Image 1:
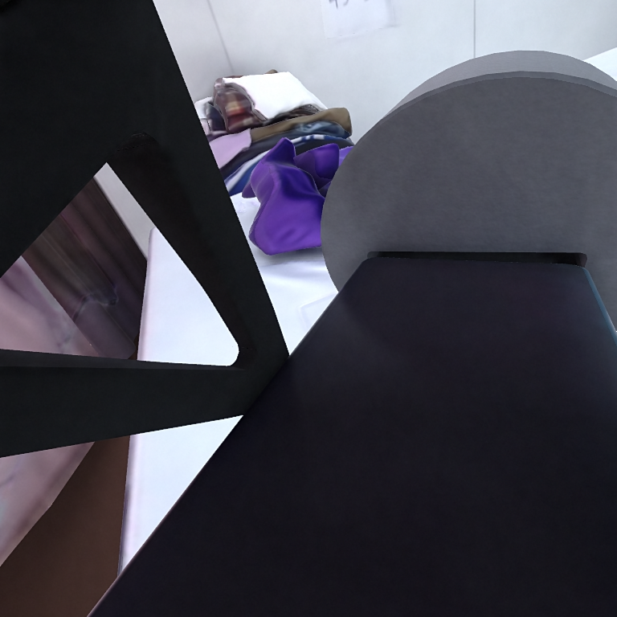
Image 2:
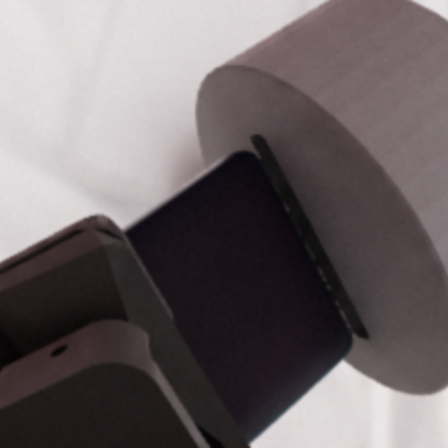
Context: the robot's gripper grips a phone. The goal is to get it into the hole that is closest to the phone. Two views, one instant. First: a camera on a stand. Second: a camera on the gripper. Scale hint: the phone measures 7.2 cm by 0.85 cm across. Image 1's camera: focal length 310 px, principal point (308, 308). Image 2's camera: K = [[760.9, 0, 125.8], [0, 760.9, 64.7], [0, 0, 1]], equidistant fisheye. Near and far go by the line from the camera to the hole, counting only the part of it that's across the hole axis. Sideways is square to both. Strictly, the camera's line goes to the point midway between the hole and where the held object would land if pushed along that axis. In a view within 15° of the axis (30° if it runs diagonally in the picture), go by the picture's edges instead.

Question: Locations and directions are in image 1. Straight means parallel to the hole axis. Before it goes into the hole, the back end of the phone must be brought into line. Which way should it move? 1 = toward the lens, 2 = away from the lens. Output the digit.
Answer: 2

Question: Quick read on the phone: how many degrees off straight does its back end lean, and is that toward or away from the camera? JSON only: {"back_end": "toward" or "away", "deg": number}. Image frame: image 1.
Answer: {"back_end": "toward", "deg": 8}

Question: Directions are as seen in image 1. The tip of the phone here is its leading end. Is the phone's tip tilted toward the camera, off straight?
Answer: No.
